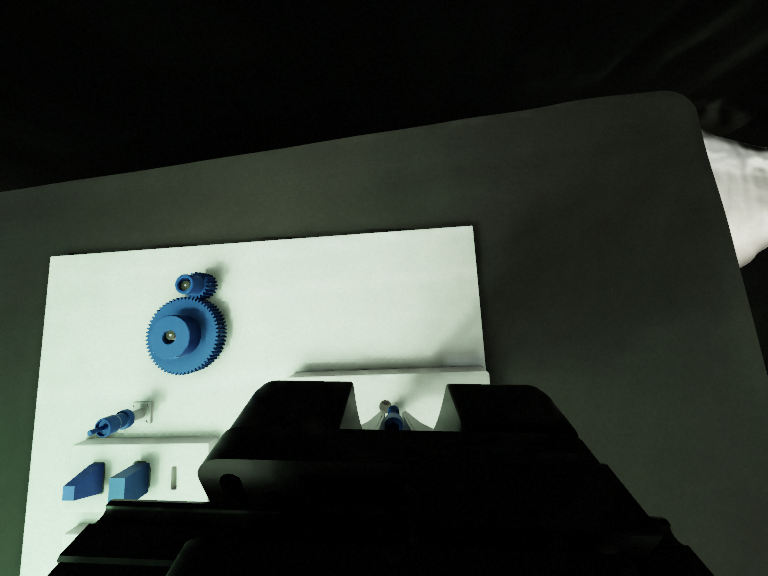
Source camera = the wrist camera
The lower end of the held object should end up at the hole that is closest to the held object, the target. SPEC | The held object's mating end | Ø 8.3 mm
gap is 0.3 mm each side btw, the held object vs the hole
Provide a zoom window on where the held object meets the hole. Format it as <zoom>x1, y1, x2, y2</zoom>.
<zoom>330, 360, 430, 460</zoom>
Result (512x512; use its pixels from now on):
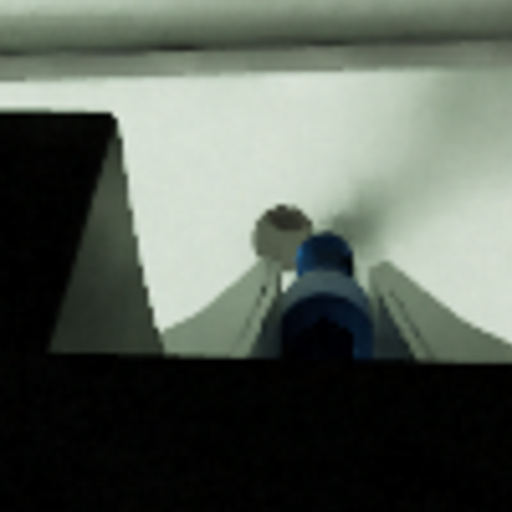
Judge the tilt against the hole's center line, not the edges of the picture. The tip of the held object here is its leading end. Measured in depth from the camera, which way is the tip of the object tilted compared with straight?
Away from the camera
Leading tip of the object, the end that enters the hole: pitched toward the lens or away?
Away
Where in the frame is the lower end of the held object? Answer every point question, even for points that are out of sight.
(324, 261)
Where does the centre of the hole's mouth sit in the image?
(284, 239)
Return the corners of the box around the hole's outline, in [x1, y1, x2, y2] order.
[252, 206, 316, 272]
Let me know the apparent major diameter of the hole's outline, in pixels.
67 px
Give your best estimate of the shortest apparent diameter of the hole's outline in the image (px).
63 px
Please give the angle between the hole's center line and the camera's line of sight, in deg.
22 degrees
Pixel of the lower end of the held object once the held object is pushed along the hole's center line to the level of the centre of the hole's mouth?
(325, 257)
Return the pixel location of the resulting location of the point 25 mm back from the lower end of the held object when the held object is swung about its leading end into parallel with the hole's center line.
(318, 353)
